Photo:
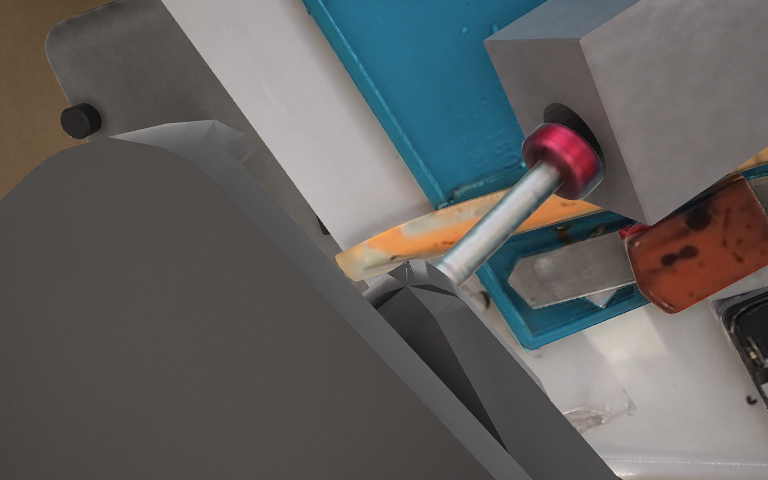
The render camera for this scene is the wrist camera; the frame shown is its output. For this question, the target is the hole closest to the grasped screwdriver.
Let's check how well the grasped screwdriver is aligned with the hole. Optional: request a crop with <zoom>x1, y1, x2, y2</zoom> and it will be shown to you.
<zoom>400, 50, 710, 360</zoom>
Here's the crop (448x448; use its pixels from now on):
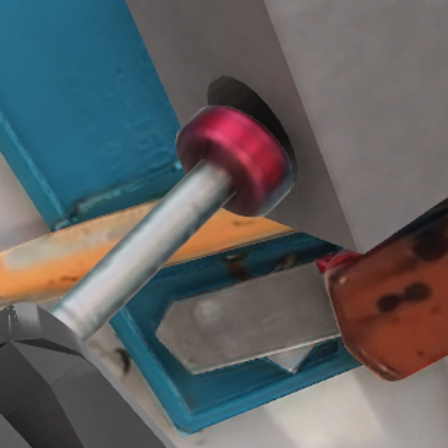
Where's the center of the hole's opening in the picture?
x=250, y=135
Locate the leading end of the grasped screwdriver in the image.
x=246, y=148
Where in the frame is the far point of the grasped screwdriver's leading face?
x=223, y=164
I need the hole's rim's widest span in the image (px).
136 px
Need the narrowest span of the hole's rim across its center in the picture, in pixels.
59 px
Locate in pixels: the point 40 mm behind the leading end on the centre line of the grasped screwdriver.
x=81, y=313
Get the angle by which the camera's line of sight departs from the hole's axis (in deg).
65.5 degrees
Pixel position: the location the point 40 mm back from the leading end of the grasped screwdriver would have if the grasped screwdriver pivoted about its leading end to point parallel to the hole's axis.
x=47, y=278
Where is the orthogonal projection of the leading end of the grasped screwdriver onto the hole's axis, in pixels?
x=233, y=146
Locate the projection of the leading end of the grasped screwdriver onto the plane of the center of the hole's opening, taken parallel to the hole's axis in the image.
x=263, y=137
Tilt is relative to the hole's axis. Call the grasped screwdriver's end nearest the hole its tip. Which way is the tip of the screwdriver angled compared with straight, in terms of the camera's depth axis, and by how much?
Away from the camera, 4.9°
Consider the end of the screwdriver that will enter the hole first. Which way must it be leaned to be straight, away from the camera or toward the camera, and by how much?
Toward the camera, 4.9°
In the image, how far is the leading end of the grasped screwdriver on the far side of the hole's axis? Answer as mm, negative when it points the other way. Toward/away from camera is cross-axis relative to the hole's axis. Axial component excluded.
-4
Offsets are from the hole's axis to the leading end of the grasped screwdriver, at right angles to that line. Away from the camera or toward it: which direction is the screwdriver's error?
Toward the camera.
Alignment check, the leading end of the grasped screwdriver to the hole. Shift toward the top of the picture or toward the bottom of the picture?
Up
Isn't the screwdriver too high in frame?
No
